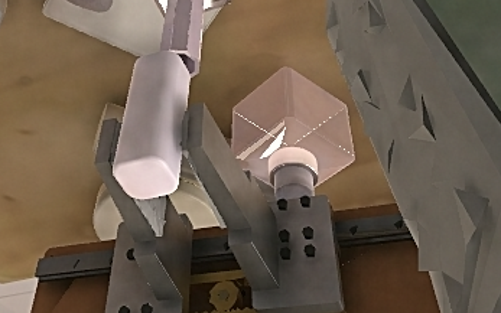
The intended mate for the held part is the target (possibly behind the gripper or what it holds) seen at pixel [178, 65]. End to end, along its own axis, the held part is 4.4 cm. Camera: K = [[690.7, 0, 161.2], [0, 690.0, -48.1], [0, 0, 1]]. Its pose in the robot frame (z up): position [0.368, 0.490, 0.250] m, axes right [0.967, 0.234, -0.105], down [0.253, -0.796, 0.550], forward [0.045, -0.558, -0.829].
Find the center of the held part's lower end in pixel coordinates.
(162, 70)
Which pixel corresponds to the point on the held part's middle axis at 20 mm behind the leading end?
(155, 116)
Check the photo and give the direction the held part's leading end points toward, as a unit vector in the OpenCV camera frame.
[0.11, -0.54, 0.84]
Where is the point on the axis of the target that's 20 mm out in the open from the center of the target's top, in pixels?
(173, 110)
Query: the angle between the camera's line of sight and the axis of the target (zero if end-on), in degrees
43
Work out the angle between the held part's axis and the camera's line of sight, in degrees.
43
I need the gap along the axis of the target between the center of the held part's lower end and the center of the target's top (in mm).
5
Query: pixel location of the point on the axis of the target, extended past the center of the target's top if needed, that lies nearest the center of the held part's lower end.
(177, 76)
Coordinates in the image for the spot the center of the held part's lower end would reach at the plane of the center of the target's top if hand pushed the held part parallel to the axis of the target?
(164, 59)
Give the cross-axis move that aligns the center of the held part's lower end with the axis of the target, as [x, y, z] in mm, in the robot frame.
[5.2, -0.9, 0.0]
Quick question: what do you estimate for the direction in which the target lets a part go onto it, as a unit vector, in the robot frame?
[0.00, 0.00, -1.00]
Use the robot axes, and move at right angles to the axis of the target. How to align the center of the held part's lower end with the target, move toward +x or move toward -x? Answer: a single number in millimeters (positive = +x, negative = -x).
5
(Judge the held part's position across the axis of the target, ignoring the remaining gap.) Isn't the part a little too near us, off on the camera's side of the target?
Yes
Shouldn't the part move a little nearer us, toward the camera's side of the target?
No
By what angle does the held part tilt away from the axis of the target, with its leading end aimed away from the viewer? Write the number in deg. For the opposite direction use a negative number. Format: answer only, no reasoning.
1
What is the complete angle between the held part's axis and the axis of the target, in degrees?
1
